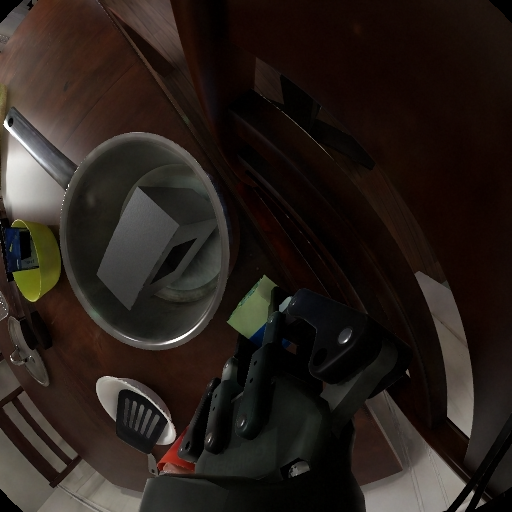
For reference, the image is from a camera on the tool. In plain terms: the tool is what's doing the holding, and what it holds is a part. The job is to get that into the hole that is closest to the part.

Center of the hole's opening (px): (173, 260)
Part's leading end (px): (246, 297)
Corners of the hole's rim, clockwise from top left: (173, 246), (197, 237), (174, 270), (149, 285)
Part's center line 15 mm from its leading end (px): (262, 310)
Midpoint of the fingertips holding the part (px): (269, 311)
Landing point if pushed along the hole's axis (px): (185, 244)
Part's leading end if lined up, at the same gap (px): (232, 312)
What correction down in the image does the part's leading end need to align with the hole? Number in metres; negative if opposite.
0.0142
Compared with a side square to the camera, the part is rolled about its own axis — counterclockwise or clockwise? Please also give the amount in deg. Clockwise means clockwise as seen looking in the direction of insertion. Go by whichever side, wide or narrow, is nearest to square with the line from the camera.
Counterclockwise, 29 deg
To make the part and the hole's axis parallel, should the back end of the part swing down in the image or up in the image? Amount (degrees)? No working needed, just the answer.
Down, 1 deg
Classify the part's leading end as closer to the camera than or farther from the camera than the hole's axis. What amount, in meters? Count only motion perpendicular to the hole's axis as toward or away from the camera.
Hard to tell from this view: probably between 0.0160 m closer and 0.0030 m closer. A closer look or another angle would help.
